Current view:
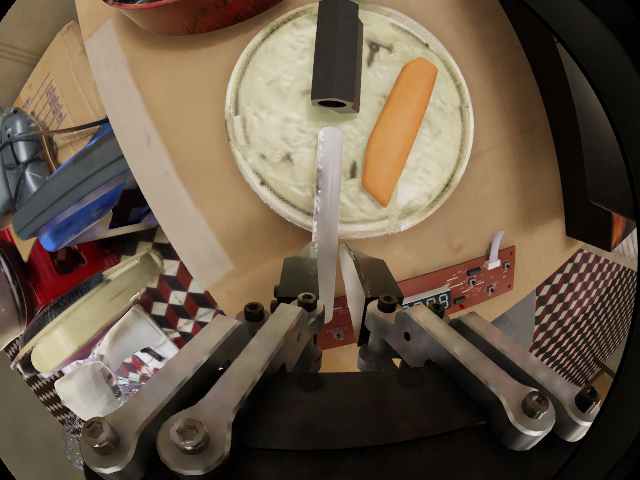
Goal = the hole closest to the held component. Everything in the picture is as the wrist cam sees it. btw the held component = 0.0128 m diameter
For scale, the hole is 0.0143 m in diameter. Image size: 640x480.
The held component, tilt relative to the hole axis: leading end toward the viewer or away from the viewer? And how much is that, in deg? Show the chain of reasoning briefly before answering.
If it were straight, the held component would be seen about 81° from end-on
It's seen about 70° from end-on
Its rear end leans 81 - 70 = 11° toward the viewer, so its leading end points away from the viewer
=> away, 11°

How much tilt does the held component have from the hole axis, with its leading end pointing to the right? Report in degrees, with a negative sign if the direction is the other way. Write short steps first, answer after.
Leading end at (331, 130)
50 mm back along its center line: (325, 225)
If it were straight, that would be at (324, 223)
The difference has a component of 1.2 px to the right
At about 1.93 px/mm, that's 1.2 / 1.93 = 0.6 mm
Its rear end leans asin(0.6 / 50) = 1° that way, so its leading end points to the left
=> -1

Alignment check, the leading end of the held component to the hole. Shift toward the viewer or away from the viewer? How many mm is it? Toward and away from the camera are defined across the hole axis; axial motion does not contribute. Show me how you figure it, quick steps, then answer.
Leading end at (331, 130), hole at (331, 104)
Gap along the axis ≈ 12.7 mm
Pushed straight in, it lands at (332, 106)
Its miss has a component of 2.6 px away from the viewer
Scale that way ≈ 0.46 px/mm
Offset = 2.6 / 0.46 = 5.7 mm
=> toward, 5.7 mm
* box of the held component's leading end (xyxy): [319, 125, 343, 133]
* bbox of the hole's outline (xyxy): [317, 100, 346, 107]
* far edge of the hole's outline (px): (331, 107)
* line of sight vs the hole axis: 76°
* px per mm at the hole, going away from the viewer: 0.5
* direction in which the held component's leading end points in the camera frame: [0.06, -1.00, -0.06]
